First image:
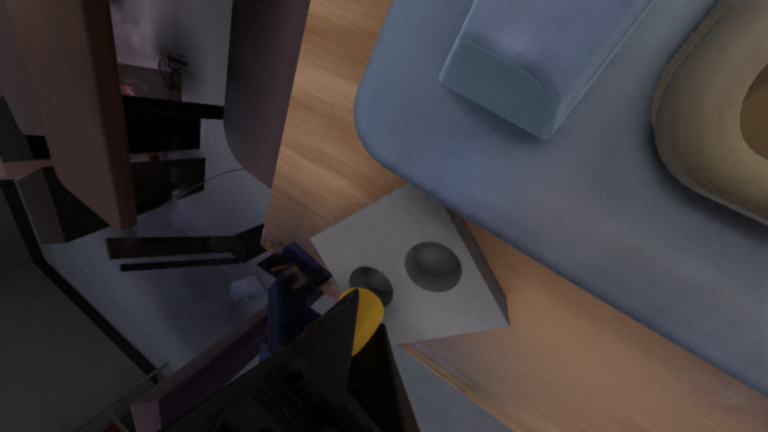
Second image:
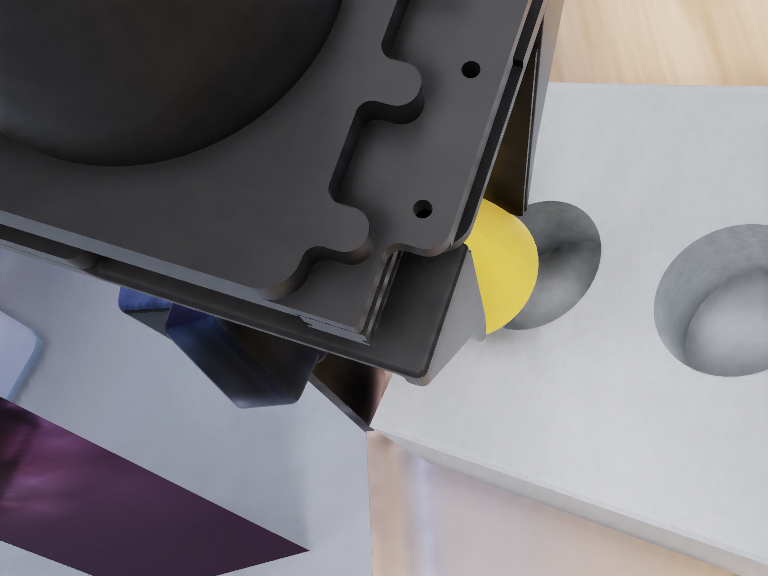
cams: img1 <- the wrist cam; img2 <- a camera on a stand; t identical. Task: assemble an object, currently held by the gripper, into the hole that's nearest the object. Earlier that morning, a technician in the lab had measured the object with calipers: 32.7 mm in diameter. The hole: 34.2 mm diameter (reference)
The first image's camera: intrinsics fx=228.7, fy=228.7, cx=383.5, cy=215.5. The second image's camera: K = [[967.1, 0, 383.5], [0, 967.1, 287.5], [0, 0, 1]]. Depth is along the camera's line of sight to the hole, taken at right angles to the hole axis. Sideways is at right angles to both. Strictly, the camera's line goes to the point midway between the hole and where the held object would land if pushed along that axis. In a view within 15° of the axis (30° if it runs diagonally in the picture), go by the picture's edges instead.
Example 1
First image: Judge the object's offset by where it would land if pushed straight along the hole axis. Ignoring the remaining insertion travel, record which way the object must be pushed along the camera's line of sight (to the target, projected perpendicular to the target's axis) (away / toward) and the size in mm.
Toward, 12 mm

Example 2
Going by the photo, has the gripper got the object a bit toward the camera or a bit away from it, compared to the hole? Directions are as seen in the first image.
A bit away from the camera, 12 mm.

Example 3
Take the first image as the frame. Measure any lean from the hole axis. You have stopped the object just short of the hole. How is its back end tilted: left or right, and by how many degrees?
Right, 9°

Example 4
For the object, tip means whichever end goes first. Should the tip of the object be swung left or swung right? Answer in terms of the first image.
It should be swung right.

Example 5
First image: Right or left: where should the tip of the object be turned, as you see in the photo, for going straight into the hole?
right

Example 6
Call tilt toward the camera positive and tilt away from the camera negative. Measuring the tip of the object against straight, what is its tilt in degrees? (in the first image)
-6°

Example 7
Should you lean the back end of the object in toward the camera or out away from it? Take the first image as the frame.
away

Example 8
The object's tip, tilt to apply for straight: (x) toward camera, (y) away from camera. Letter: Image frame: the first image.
x
